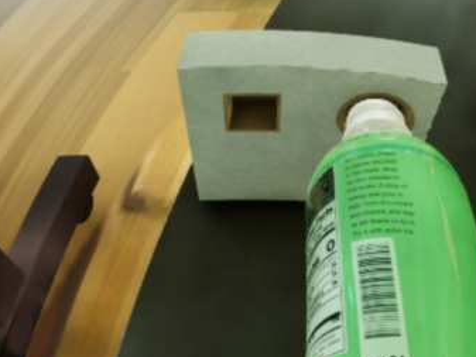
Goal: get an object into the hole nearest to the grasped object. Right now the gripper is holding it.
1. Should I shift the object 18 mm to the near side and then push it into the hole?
No. That move goes the wrong way. Tilt the object's tail end 5.1 degrees to the far side, pivoting on its leading end. Move the object 18 mm to the far side. Then push it straight in.
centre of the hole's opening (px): [375, 120]
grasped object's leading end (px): [374, 118]
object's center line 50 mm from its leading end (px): [382, 184]
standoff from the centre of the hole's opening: 18 mm
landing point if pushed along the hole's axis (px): [372, 96]
